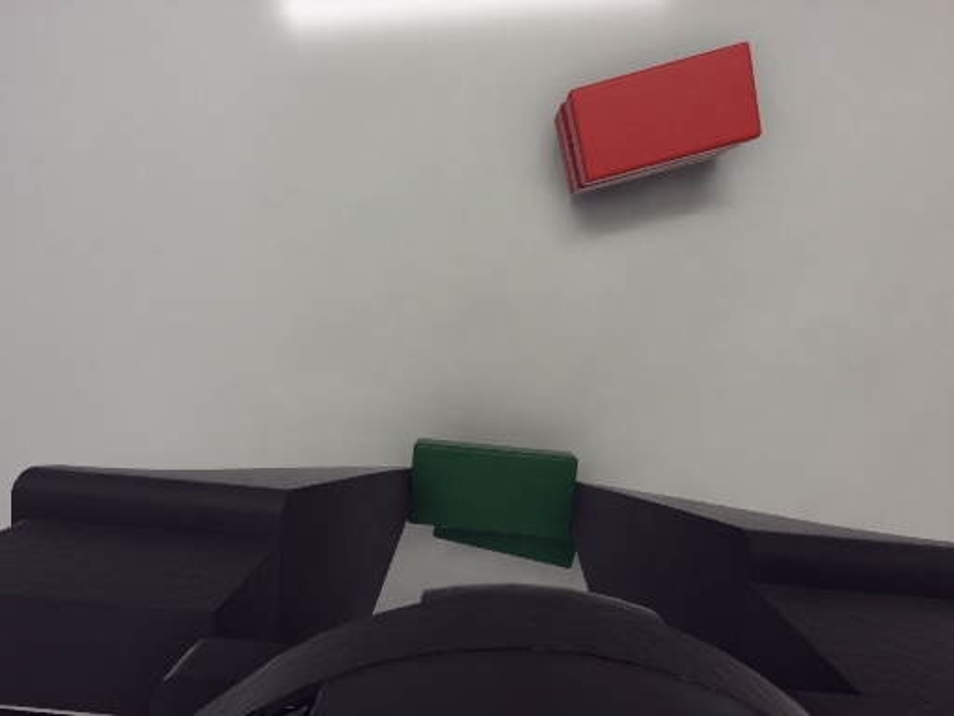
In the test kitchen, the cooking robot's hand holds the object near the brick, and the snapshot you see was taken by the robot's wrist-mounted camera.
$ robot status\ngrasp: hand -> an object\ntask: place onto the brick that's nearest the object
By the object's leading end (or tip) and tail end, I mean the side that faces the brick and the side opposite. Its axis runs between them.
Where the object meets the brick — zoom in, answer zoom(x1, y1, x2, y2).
zoom(270, 290, 630, 650)
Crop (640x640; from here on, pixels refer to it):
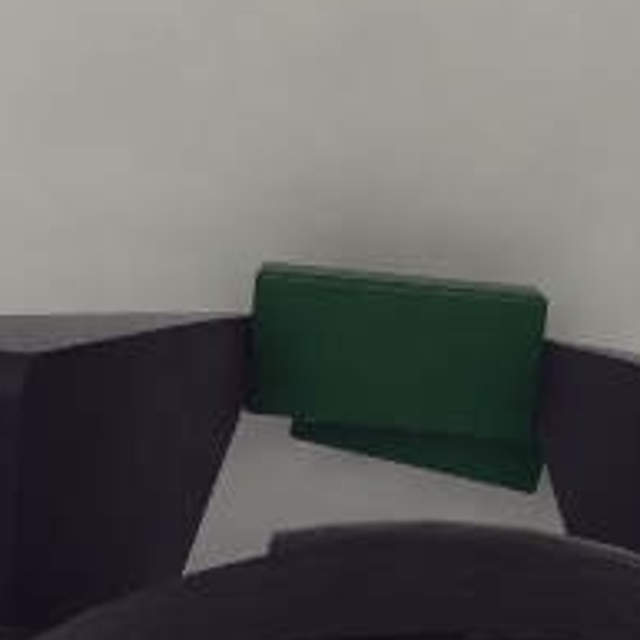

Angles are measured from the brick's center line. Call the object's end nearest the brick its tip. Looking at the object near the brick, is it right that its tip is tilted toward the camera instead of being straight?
No

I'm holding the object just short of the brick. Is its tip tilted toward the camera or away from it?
Away from the camera.

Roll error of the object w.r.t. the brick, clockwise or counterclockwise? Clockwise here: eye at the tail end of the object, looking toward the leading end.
counterclockwise

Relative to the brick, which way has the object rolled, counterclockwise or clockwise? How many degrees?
9 deg counterclockwise

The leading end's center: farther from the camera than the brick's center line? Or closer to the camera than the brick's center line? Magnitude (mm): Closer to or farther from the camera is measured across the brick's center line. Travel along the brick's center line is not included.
15.7 mm closer

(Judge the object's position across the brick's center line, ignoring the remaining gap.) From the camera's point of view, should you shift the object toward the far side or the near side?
The far side

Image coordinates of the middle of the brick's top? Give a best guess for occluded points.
(428, 411)

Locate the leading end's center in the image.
(394, 341)

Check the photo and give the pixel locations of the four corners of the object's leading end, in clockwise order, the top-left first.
(261, 259), (541, 285), (526, 423), (249, 396)

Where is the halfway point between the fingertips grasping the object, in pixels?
(393, 358)

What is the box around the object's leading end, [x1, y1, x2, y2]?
[249, 259, 541, 423]

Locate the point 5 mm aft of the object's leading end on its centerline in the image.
(394, 352)

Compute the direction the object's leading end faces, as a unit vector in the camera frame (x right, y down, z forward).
[0.02, -0.07, 1.00]

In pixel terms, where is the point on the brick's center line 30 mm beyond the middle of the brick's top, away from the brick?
(439, 531)

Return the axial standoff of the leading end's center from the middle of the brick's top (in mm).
7.1

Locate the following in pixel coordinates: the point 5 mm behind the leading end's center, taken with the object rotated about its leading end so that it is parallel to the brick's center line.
(394, 356)

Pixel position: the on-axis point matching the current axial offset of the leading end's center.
(430, 435)
